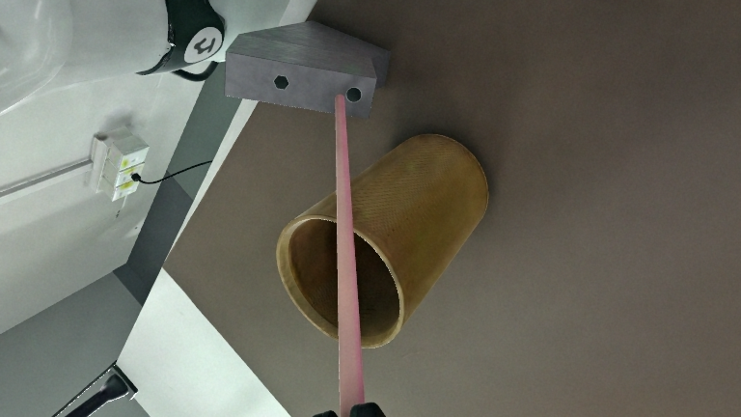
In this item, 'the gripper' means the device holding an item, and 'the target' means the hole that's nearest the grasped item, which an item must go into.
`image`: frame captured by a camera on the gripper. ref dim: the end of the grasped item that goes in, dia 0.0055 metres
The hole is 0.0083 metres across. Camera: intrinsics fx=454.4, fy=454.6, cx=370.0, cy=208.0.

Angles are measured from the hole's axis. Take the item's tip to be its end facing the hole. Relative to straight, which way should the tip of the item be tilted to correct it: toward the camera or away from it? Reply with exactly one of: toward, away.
away

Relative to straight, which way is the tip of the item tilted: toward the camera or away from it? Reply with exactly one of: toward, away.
toward

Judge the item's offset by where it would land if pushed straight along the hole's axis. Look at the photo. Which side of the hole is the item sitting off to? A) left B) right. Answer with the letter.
A

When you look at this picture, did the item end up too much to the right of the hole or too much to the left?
left

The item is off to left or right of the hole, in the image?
Left
